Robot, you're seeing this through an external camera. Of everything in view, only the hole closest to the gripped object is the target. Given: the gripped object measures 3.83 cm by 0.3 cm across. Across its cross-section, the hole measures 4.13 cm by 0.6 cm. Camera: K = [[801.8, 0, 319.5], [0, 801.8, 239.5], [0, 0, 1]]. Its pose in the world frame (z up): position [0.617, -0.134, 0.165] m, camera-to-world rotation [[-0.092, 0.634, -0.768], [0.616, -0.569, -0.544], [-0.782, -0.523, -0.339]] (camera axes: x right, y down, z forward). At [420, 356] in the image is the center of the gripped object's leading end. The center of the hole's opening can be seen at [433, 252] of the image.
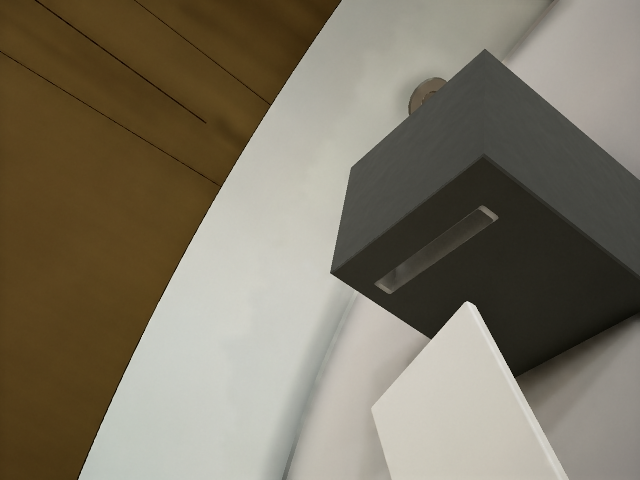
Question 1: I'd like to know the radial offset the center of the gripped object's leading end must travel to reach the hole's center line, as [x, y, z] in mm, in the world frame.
[-0.1, -1.2, -2.5]

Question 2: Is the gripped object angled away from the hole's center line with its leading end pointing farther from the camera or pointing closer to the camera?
Farther

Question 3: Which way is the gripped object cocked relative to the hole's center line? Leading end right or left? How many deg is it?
Left, 18°

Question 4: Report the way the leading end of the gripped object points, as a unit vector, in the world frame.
[-0.96, -0.26, 0.10]

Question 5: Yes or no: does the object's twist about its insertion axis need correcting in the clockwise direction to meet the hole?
Yes

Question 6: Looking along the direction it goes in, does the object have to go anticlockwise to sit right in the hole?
No

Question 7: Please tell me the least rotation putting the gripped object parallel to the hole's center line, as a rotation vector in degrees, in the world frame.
[-1, -6, -21]

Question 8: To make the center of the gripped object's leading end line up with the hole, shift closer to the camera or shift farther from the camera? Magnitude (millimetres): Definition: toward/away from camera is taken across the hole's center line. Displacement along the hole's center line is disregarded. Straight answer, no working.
Farther, 3 mm

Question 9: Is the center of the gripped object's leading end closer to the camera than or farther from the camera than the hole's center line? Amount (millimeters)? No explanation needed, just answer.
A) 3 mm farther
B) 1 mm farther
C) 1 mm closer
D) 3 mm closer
D

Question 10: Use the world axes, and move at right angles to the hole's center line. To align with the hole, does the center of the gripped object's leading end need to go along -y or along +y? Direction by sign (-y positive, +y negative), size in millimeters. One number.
1

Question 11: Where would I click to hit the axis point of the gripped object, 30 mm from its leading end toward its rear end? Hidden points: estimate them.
[456, 445]

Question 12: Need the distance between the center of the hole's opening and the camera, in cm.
22.9 cm

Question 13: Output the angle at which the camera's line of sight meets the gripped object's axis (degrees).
42°

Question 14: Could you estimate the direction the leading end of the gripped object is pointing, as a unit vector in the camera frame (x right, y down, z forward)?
[-0.15, -0.51, 0.85]

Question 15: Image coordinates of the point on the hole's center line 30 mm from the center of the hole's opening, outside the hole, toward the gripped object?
[427, 334]

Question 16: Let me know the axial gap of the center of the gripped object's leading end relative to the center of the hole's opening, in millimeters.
39 mm

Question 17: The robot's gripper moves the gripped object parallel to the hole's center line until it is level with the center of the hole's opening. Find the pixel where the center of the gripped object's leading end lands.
[429, 245]
